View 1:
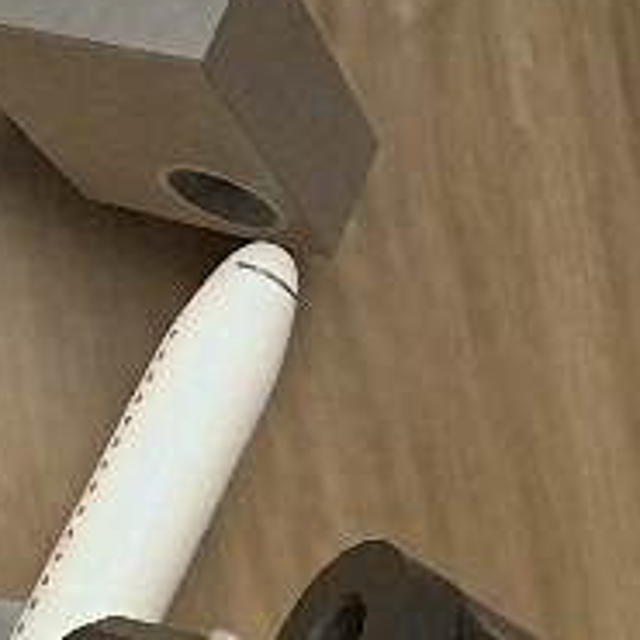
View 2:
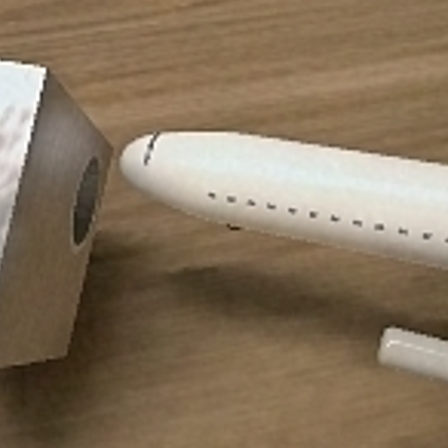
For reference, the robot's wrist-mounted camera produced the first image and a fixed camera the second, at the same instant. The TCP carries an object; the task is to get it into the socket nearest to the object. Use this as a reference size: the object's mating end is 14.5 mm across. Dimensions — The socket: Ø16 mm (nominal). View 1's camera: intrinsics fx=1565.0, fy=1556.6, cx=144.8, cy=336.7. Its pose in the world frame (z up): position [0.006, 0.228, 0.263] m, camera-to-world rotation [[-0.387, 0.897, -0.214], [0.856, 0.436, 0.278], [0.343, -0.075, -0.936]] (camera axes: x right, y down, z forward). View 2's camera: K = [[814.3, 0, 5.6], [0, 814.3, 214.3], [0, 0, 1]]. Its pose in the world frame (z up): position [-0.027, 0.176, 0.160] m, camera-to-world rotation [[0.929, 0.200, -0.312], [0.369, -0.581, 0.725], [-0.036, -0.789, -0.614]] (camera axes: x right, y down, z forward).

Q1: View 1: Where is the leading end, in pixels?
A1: [277, 245]
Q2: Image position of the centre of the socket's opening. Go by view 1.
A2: [221, 199]
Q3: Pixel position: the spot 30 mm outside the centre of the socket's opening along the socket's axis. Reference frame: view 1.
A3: [134, 402]
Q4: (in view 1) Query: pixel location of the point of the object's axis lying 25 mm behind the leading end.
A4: [196, 410]
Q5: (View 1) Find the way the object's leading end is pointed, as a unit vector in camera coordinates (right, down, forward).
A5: [0.43, -0.85, 0.29]
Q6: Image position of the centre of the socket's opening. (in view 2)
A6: [86, 201]
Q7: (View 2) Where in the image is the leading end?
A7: [119, 158]
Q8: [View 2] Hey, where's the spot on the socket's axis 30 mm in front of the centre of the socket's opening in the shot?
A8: [260, 236]
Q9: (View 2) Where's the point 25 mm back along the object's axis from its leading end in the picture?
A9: [261, 184]
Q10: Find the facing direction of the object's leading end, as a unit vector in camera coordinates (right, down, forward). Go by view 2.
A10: [-0.89, -0.20, 0.40]
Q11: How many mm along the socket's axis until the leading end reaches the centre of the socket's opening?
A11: 3.6 mm
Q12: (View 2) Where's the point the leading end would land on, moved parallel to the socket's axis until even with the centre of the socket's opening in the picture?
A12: [100, 155]
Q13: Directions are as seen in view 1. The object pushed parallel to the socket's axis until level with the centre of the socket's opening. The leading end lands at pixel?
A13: [287, 222]
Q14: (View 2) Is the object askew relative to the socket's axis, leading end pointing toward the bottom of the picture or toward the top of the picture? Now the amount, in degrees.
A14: 0 deg
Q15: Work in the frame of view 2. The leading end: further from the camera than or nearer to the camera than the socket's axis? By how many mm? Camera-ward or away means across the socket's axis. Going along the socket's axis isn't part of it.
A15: 3.8 mm further
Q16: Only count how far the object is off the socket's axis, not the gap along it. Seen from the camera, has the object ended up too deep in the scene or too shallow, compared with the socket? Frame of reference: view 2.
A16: Too deep
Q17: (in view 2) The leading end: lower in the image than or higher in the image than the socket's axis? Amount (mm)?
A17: 8.5 mm higher
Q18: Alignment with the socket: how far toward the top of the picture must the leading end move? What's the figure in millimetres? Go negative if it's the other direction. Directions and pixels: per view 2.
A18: -8.5
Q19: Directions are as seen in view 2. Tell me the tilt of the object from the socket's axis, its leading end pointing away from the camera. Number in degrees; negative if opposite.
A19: +6
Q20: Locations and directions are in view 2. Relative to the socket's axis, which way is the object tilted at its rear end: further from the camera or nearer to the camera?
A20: Nearer
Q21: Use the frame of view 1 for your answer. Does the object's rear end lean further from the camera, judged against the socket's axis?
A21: No
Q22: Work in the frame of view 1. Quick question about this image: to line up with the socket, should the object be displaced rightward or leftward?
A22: It should be displaced leftward.
